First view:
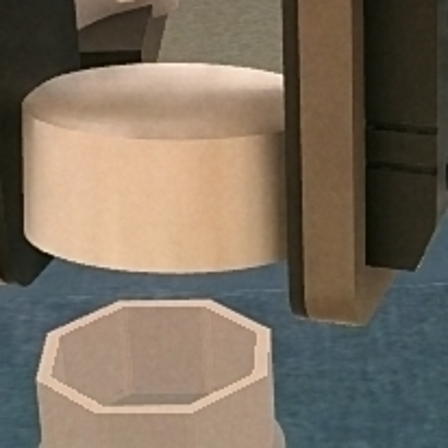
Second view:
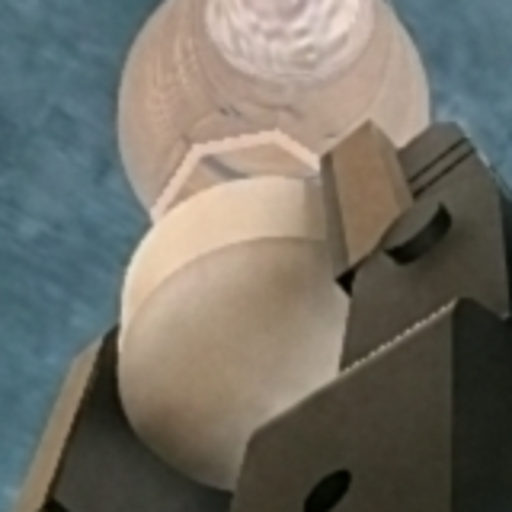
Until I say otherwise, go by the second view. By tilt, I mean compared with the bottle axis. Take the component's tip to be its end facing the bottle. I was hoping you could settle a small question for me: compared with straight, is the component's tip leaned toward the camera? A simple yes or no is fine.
Yes
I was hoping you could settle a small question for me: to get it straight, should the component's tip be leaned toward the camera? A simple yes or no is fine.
No
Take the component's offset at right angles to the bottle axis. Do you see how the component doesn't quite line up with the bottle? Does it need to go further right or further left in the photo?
It needs to go further left.
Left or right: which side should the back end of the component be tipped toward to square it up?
Left
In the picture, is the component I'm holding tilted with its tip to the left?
Yes
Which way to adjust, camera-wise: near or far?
Near.
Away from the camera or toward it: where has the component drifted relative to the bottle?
Away from it
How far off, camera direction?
3.9 mm too far from the camera.
